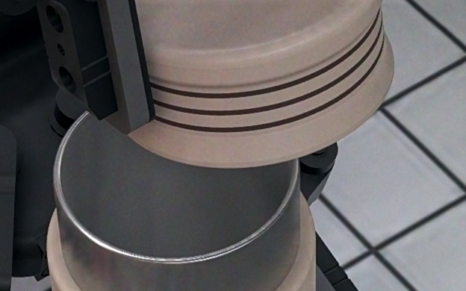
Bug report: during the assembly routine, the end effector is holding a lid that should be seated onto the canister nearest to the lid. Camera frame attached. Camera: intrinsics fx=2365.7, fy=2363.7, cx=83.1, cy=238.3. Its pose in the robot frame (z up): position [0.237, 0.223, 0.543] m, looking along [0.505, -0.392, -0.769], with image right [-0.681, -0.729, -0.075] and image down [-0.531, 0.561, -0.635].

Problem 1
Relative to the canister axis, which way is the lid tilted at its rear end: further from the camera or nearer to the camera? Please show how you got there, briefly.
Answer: If it were straight, the lid would be seen about 43° from end-on
It's seen about 54° from end-on
Its rear end leans 54 - 43 = 11° further from the camera, so its lower end points nearer to the camera
So: Further

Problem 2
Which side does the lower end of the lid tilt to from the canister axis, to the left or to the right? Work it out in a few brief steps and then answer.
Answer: Lower end at (251, 79)
20 mm back along its center line: (240, 7)
If it were straight, that would be at (249, 17)
The difference has a component of 8.3 px to the left
At about 4.54 px/mm, that's 8.3 / 4.54 = 1.8 mm
Its rear end leans asin(1.8 / 20) = 5° that way, so its lower end points to the right
So: Right

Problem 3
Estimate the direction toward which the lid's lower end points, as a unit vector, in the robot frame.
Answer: [-0.19, 0.05, -0.98]

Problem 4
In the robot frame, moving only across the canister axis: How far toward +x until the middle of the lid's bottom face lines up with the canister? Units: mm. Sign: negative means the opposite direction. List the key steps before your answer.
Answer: Move to the right ≈ -18.1 mm, along [-0.68, -0.73, 0.00]
Move further from the camera ≈ -10.4 mm, along [0.73, -0.68, 0.00]
x: -18.1 × -0.68 + -10.4 × 0.73 = 4.7 mm
So: 4.7

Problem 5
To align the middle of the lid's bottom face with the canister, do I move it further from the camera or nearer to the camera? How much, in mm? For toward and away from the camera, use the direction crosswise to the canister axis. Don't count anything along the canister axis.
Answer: Nearer, 10.4 mm

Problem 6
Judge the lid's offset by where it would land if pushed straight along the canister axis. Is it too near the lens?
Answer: No

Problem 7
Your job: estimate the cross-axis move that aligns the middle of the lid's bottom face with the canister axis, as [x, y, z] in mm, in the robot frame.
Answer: [4.7, 20.4, 0.0]

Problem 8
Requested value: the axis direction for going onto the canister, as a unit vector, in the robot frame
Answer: [0.00, 0.00, -1.00]

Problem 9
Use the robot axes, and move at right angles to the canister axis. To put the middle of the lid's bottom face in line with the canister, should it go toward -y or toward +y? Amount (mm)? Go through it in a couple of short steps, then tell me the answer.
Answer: Move to the right ≈ -18.1 mm, along [-0.68, -0.73, 0.00]
Move further from the camera ≈ -10.4 mm, along [0.73, -0.68, 0.00]
y: -18.1 × -0.73 + -10.4 × -0.68 = 20.3 mm
So: +y, 20.3 mm
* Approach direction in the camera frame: [0.08, 0.64, 0.77]
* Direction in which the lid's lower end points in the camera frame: [0.17, 0.76, 0.63]
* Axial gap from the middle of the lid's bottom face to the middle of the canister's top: 16.8 mm
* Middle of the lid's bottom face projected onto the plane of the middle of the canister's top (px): (252, 129)
